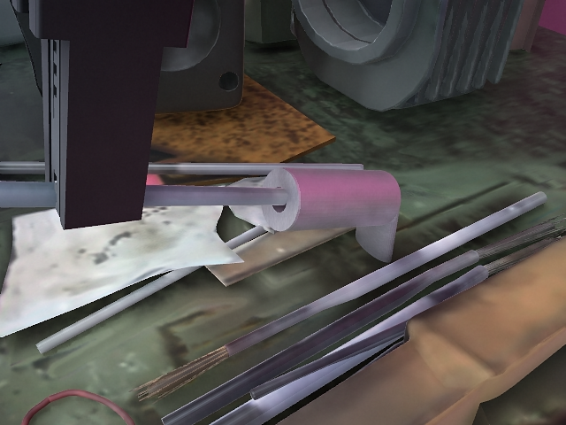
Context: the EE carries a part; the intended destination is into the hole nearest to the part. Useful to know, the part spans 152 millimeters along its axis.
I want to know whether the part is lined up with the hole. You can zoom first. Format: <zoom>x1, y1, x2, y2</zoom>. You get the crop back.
<zoom>210, 120, 320, 230</zoom>
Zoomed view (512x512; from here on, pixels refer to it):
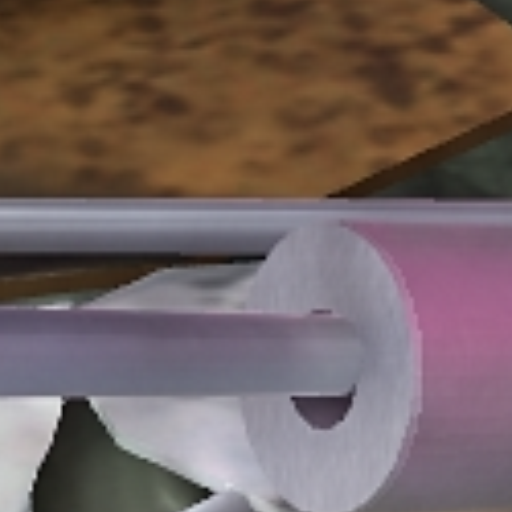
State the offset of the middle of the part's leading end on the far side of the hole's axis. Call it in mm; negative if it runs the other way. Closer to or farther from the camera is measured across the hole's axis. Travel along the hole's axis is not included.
-2.8
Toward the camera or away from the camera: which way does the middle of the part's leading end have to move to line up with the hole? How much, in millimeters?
Away, 2.8 mm
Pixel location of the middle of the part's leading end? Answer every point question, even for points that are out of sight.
(338, 355)
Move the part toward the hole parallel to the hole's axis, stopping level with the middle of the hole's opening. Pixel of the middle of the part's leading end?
(349, 355)
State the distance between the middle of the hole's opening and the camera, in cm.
14.5 cm
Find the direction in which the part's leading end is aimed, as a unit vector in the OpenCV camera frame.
[0.79, -0.02, 0.61]
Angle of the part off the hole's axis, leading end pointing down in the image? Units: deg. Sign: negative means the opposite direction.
+1
